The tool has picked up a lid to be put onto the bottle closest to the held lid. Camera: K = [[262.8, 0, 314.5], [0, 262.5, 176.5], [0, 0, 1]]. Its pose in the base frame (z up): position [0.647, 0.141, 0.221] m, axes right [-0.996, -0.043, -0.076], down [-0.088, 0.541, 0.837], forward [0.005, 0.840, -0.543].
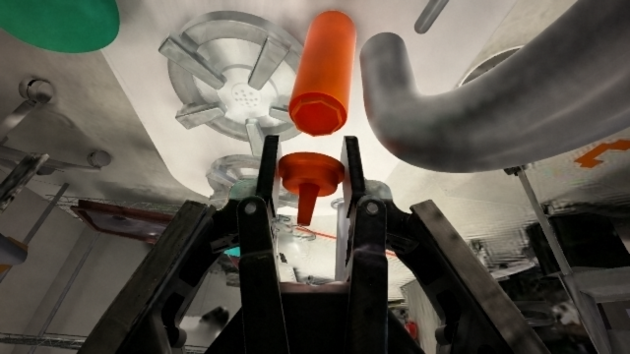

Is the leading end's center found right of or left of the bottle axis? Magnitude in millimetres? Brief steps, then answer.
Leading end at (311,167), bottle at (316,120)
Gap along the axis ≈ 31.5 mm
Pushed straight on, it lands at (316,123)
Its miss has a component of 0.1 px left
Scale that way ≈ 1.71 px/mm
Offset = 0.1 / 1.71 = 0.1 mm
Answer: Left, 0.1 mm
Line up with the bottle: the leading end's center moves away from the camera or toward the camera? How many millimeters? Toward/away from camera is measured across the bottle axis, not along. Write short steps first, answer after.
Leading end at (311,167), bottle at (316,120)
Gap along the axis ≈ 31.5 mm
Pushed straight on, it lands at (316,123)
Its miss has a component of 3.3 px away from the camera
Scale that way ≈ 1.23 px/mm
Offset = 3.3 / 1.23 = 2.7 mm
Answer: Toward, 2.7 mm
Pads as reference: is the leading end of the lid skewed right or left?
Right
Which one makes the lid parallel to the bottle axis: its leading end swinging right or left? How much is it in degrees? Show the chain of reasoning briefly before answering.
Leading end at (311,167)
30 mm back along its center line: (307,223)
If it were straight, that would be at (306,220)
The difference has a component of 1.3 px right
At about 2.13 px/mm, that's 1.3 / 2.13 = 0.6 mm
Its rear end leans asin(0.6 / 30) = 1° that way, so its leading end points left
Answer: Right, 1°
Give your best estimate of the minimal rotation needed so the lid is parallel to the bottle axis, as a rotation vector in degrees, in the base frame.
[9, 1, 0]
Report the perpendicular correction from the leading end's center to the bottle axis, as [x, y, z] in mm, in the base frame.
[-0.1, -2.7, 0.0]
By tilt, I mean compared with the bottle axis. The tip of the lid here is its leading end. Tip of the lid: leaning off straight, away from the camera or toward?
Toward
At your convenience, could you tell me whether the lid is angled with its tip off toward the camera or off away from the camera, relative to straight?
Toward
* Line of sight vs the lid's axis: 64°
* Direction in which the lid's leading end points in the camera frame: [0.07, -0.91, 0.40]
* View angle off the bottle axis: 45°
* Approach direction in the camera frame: [0.08, -0.84, 0.54]
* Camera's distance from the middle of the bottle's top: 15.6 cm
